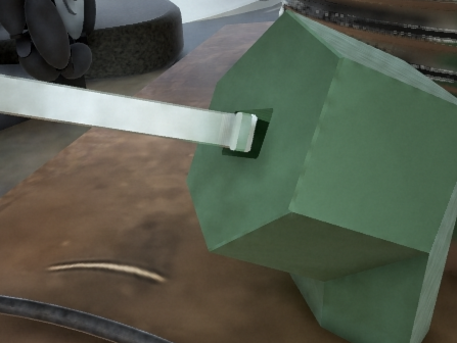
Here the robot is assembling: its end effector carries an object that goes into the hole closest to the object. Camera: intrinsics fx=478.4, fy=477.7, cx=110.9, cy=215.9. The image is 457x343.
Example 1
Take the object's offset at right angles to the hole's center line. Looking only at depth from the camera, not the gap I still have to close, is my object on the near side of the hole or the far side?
It's on the near side.
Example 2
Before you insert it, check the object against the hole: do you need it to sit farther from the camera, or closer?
Farther
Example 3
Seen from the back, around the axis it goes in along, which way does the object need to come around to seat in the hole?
Counterclockwise
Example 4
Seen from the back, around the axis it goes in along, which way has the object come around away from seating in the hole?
Clockwise
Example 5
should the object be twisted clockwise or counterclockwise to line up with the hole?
counterclockwise
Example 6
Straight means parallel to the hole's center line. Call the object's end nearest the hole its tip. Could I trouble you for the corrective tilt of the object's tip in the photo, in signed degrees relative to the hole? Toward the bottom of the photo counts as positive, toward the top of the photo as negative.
+8.7°
